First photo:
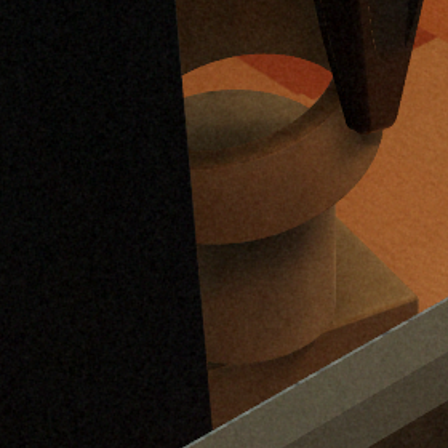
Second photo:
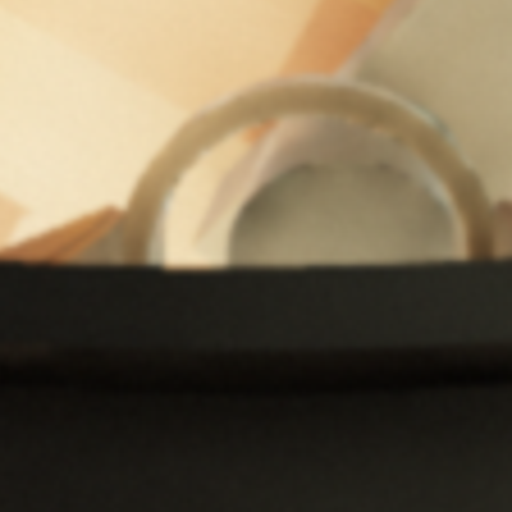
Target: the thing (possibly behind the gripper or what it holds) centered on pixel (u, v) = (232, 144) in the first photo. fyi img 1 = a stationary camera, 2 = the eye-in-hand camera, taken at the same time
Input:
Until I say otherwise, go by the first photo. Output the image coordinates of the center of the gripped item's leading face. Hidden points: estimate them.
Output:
(241, 138)
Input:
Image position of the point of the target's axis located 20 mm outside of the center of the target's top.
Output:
(230, 23)
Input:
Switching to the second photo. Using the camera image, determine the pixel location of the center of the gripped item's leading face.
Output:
(309, 243)
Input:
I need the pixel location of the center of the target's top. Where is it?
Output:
(344, 268)
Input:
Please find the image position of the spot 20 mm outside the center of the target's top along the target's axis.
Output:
(328, 344)
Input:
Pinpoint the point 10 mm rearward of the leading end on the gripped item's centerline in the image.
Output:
(309, 259)
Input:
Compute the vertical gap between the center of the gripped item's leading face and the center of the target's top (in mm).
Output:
5
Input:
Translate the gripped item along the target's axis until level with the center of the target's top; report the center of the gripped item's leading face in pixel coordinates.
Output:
(314, 224)
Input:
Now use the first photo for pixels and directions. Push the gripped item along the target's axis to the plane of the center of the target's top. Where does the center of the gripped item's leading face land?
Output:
(242, 171)
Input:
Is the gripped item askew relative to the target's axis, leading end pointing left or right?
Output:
Right
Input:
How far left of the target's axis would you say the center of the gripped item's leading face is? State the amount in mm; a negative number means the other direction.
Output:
-1
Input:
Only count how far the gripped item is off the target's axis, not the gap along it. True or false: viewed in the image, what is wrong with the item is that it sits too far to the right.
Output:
True
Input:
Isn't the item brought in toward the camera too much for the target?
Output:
Yes
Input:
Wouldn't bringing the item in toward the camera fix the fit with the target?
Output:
No
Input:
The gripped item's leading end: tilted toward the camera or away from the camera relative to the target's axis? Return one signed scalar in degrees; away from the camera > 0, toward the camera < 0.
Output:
11
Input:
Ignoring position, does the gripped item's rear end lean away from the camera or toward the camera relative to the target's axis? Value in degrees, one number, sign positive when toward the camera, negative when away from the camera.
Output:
11
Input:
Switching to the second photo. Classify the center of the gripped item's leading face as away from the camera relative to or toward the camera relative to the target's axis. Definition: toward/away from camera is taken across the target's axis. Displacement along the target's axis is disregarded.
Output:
Toward
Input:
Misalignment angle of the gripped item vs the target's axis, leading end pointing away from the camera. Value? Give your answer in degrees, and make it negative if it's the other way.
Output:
15
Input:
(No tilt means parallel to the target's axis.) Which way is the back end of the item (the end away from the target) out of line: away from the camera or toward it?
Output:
Toward it
